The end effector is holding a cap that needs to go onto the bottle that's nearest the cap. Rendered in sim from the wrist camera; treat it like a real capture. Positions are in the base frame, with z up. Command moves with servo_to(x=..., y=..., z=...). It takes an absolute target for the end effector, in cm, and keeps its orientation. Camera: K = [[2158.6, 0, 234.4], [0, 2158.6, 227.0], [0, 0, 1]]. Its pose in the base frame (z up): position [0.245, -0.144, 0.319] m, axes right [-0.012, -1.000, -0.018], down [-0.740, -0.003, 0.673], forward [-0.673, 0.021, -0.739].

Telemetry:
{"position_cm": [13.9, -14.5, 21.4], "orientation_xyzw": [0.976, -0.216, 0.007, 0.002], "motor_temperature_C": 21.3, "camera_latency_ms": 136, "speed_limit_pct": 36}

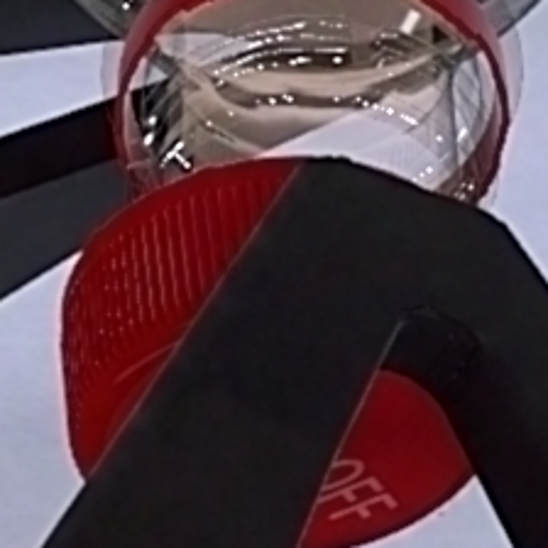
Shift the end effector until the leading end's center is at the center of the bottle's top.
servo_to(x=14.0, y=-14.8, z=20.7)
